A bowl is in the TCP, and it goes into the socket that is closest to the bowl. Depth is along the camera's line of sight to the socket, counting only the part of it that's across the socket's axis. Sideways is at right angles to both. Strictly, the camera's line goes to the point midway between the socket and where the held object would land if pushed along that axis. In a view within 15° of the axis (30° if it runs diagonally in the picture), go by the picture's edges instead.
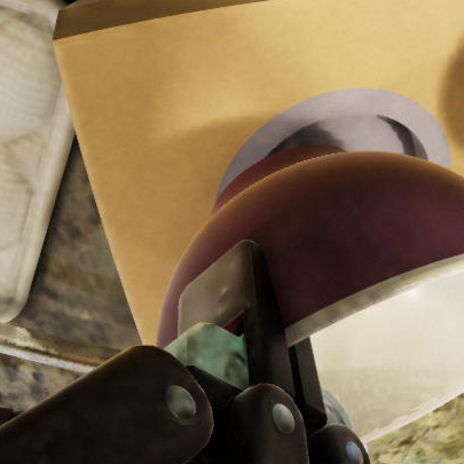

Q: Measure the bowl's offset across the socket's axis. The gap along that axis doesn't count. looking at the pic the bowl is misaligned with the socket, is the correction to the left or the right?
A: to the right

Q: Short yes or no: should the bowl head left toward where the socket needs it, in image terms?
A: No

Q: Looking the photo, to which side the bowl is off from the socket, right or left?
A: Left

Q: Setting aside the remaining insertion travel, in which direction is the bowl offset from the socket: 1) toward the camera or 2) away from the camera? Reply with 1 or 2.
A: 1

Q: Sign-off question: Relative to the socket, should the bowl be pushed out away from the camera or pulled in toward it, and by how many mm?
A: Out away from the camera, 17.7 mm

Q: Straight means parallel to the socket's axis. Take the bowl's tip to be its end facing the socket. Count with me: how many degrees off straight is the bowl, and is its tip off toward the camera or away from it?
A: 14 degrees, toward the camera.
